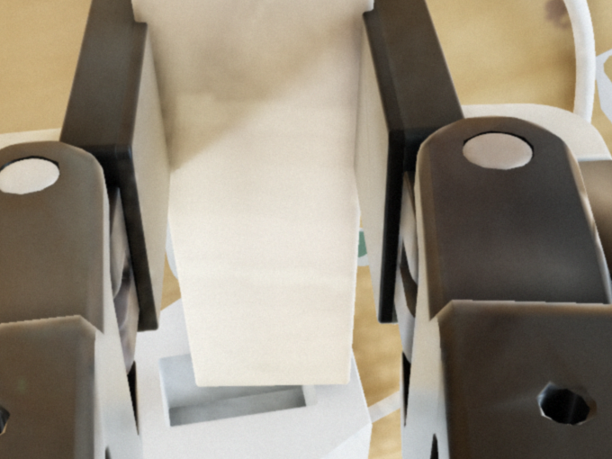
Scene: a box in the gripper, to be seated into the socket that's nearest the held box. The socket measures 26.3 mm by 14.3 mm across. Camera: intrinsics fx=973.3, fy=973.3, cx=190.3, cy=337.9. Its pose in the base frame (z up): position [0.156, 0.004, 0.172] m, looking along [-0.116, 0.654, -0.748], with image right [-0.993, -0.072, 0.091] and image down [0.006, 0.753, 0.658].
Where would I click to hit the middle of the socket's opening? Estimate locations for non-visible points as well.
[235, 380]
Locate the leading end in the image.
[272, 354]
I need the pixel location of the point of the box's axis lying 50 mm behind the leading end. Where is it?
[260, 122]
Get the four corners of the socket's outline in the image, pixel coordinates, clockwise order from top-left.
[157, 358], [302, 336], [318, 404], [165, 427]
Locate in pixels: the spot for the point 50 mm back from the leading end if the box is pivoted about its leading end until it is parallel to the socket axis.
[263, 129]
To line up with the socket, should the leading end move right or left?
Left
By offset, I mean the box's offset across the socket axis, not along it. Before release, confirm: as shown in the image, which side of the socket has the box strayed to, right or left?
Right
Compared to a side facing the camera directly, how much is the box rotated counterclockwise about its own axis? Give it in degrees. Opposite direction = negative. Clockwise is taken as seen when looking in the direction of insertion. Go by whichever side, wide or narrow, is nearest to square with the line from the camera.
-2.1
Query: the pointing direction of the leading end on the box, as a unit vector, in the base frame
[-0.19, 0.96, -0.21]
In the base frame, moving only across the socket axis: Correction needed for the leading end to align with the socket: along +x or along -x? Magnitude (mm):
+x, 6.2 mm
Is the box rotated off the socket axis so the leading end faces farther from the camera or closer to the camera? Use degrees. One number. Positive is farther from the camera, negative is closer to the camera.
-1.5
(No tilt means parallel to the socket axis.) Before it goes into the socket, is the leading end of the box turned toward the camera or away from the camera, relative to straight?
toward
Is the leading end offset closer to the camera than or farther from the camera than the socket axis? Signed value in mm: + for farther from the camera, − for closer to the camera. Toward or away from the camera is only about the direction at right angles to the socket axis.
-1.8
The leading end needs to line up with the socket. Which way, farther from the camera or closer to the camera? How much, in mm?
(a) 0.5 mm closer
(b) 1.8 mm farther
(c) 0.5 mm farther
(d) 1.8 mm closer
b
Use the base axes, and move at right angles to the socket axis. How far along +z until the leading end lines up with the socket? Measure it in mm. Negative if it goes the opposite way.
-2.3
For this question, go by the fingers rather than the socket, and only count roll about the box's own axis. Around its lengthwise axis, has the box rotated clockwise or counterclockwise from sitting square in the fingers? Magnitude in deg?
Clockwise, 1.7°
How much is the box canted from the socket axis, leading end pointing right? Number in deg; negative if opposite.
0.4
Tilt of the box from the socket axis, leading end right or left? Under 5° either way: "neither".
neither
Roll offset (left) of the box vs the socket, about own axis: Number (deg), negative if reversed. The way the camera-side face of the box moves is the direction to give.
9.3
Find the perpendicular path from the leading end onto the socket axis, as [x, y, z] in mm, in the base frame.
[6.2, 0.6, -2.3]
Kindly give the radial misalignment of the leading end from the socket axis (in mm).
6.6 mm
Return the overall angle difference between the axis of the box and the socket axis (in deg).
1.6°
